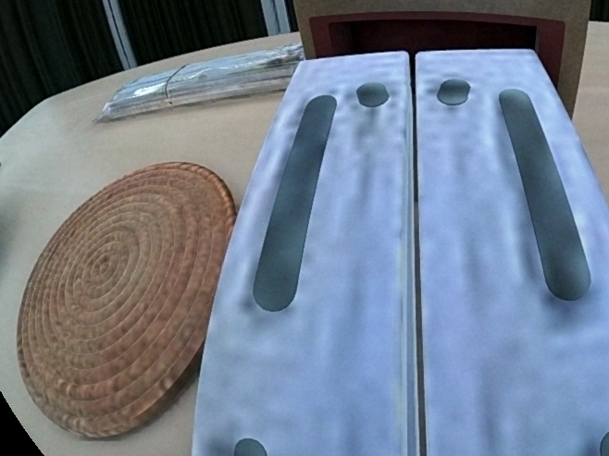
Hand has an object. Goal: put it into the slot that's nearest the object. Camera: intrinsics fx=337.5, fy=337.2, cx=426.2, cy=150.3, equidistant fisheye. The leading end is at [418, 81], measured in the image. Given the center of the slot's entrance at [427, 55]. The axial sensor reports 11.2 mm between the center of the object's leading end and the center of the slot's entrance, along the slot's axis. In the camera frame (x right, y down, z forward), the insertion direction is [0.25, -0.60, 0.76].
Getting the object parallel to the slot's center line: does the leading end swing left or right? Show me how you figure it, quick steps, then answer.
Leading end at [418, 81]
50 mm back along its center line: [423, 259]
If it were straight, that would be at [332, 225]
The difference has a component of 84.0 px right
At about 6.09 px/mm, that's 84.0 / 6.09 = 13.8 mm
Its rear end leans asin(13.8 / 50) = 16° that way, so its leading end points left
=> Right

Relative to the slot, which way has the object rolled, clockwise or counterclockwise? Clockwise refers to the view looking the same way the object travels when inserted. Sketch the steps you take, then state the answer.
Across its leading end, its midline runs from [309, 88] to [528, 78]
Matched to the slot, that would run from [310, 92] to [529, 74]
So it's rolled about 3° clockwise
=> Clockwise

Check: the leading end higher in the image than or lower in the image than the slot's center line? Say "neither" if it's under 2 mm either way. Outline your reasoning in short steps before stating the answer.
Leading end at [418, 81], slot at [427, 55]
Gap along the axis ≈ 11.2 mm
Pushed straight in, it lands at [428, 65]
Its miss has a component of 9.6 px down in the image
Scale that way ≈ 3.15 px/mm
Offset = 9.6 / 3.15 = 3.0 mm
=> Lower

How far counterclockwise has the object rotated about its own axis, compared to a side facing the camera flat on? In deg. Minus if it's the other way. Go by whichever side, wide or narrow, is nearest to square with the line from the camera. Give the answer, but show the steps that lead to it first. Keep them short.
Across its leading end, its midline runs from [309, 88] to [528, 78]
Square to the camera, that would run from [308, 86] to [528, 80]
So it's rolled about 1° counterclockwise
=> 1

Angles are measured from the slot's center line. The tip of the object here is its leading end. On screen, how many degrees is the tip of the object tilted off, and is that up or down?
8°, up

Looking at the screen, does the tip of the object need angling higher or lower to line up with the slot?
Lower
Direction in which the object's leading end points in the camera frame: [-0.03, -0.72, 0.69]
